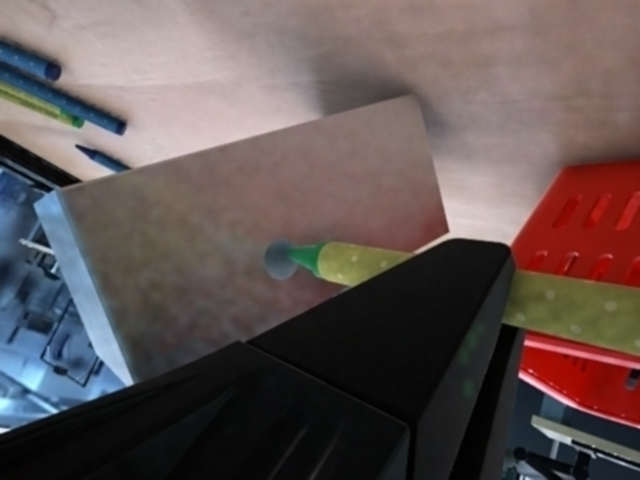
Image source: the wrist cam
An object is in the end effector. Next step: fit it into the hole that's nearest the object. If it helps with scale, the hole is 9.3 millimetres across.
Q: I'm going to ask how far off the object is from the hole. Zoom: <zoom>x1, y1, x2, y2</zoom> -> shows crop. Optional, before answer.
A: <zoom>230, 190, 380, 340</zoom>
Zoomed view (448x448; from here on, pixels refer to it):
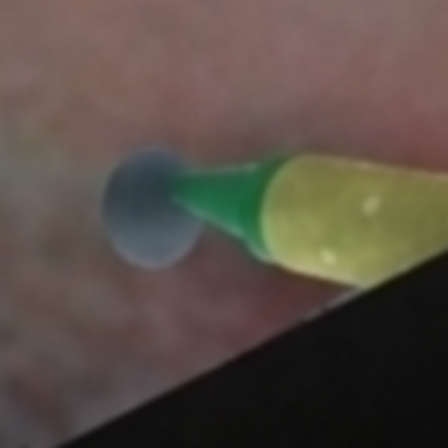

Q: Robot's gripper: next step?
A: Swing the object's back end 5° toward the top of the picture and 7° nearer to the camera, pivoting on its leading end. Move the object 1.7 mm toward the bottom of the picture. Then push it straight in.
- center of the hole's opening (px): (155, 207)
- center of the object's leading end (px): (177, 187)
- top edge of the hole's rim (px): (159, 147)
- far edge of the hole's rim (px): (205, 210)
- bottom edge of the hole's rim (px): (151, 267)
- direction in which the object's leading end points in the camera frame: [-0.67, -0.10, 0.74]
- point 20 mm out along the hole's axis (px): (311, 219)
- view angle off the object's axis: 39°
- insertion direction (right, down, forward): [-0.58, 0.00, 0.82]
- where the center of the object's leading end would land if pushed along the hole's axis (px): (157, 186)
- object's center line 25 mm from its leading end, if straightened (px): (392, 198)
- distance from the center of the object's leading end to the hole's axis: 1.7 mm
